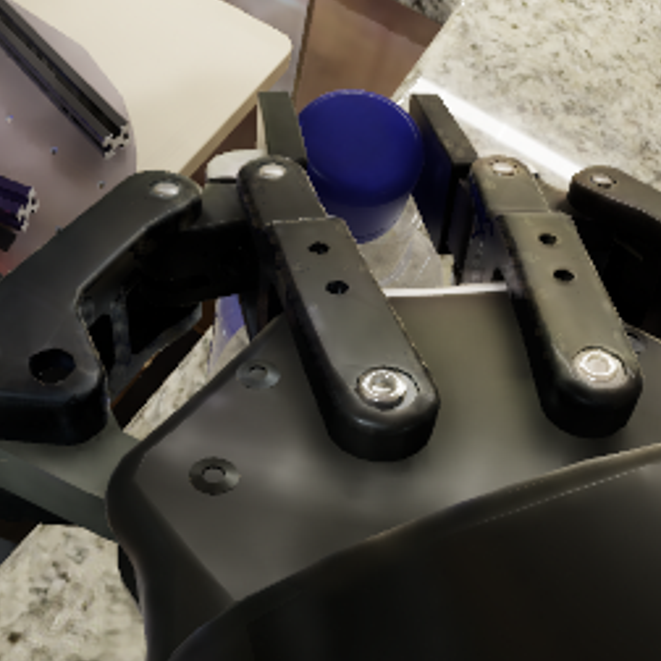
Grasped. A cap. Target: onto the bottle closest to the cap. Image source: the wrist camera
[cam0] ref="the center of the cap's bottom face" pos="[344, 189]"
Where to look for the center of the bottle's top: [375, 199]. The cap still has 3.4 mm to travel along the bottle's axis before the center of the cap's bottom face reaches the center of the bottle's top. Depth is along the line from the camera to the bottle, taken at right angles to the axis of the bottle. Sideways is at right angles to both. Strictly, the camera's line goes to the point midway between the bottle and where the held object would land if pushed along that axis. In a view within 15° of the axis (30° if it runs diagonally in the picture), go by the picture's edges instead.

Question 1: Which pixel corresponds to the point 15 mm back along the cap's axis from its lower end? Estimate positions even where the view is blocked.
[354, 156]

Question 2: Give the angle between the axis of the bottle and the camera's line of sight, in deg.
34°

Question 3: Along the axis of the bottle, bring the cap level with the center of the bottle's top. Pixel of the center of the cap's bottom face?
[341, 197]

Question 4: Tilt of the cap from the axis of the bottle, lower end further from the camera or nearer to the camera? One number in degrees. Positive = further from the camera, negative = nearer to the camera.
+2

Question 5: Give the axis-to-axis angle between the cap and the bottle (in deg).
2°
